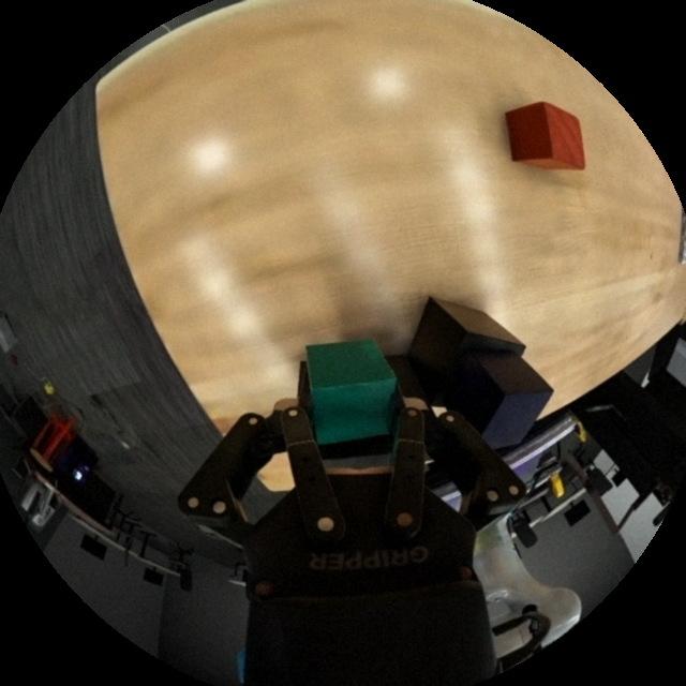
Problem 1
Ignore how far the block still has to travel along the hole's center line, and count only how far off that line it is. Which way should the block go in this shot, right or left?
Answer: It should go right.

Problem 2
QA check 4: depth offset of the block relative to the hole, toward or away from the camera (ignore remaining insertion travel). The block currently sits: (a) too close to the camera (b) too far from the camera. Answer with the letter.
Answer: a

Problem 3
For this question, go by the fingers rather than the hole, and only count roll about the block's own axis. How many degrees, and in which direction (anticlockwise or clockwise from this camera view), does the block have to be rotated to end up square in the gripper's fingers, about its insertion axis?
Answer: 9°, clockwise

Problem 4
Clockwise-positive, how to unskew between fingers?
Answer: +9°

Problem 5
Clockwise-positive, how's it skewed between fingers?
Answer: -9°

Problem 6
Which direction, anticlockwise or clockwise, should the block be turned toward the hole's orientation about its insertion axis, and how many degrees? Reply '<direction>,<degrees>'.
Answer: clockwise,6

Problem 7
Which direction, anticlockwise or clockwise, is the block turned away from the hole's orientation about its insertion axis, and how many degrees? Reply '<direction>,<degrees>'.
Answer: anticlockwise,6
